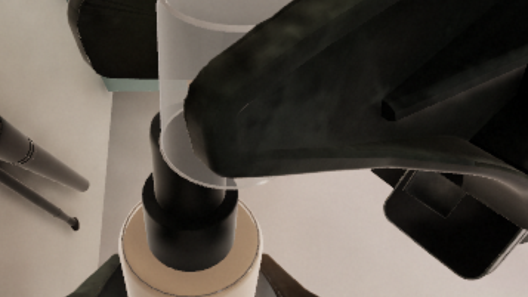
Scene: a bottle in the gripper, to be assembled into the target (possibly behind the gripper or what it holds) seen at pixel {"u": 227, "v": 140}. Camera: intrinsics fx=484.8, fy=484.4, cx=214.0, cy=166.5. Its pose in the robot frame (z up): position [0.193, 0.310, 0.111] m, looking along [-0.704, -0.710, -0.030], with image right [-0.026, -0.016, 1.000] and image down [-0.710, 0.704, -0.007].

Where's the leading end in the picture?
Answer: (188, 124)
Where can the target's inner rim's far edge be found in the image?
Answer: (226, 100)
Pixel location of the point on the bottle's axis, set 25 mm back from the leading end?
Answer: (190, 203)
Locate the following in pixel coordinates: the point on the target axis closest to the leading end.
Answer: (225, 176)
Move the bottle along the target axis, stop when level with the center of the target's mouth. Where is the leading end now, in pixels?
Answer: (188, 89)
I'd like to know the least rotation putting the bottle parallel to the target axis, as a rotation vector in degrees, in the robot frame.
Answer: [0, 0, -2]
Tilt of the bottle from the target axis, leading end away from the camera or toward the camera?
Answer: toward
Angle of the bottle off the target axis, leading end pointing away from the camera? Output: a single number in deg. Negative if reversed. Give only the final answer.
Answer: -2
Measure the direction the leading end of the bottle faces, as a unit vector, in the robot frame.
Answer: [1.00, 0.04, 0.05]
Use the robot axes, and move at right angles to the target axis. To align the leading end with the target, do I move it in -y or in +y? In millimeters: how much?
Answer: 14.1 mm +y
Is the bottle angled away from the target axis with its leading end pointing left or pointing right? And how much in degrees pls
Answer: 0°
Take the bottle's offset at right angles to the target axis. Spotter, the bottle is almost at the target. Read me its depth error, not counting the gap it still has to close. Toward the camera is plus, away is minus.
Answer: -14.2 mm
